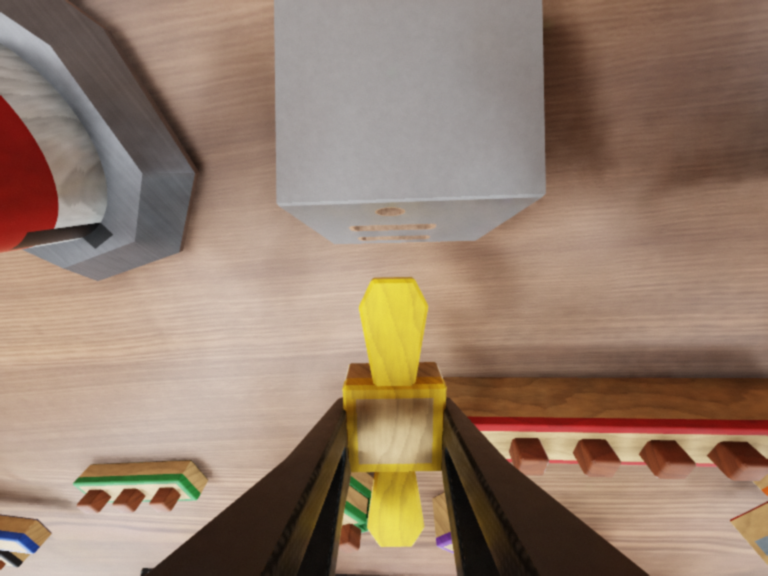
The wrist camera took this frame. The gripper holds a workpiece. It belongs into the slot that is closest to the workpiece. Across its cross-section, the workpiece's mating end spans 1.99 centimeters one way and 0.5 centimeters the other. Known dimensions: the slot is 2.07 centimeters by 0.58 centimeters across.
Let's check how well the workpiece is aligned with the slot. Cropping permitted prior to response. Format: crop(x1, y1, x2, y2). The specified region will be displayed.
crop(160, 90, 580, 510)
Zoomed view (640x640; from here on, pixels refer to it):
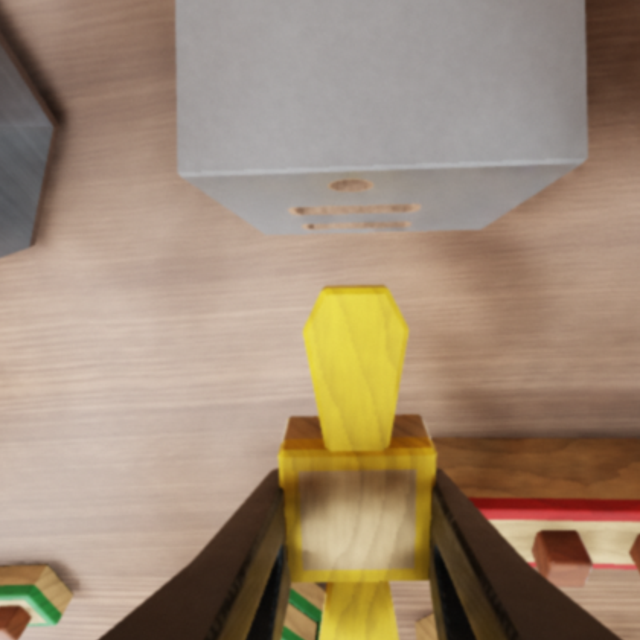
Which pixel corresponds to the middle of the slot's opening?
[354, 209]
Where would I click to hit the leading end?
[355, 286]
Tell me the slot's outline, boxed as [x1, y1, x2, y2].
[295, 204, 414, 214]
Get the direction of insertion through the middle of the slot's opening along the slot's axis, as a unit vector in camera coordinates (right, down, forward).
[-0.01, -1.00, 0.01]
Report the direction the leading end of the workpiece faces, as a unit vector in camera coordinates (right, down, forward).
[-0.02, -0.98, -0.21]
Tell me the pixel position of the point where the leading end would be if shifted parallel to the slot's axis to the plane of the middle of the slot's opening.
[353, 215]
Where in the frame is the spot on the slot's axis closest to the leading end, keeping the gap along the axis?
[355, 285]
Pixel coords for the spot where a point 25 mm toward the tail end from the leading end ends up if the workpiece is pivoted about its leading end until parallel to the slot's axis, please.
[357, 420]
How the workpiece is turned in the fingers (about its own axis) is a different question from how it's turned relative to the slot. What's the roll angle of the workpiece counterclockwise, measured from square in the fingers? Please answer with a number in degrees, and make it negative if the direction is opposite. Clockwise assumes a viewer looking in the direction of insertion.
-2
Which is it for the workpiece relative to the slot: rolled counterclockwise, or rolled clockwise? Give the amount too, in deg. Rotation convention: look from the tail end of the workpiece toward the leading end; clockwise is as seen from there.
3° clockwise
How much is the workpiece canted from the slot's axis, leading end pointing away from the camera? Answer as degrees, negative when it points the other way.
-13
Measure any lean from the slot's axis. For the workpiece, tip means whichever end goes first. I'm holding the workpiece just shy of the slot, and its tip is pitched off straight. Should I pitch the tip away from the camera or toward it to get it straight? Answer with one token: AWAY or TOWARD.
AWAY
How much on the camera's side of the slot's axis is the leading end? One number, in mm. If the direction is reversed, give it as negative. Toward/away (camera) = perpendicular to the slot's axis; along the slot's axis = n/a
-4.6
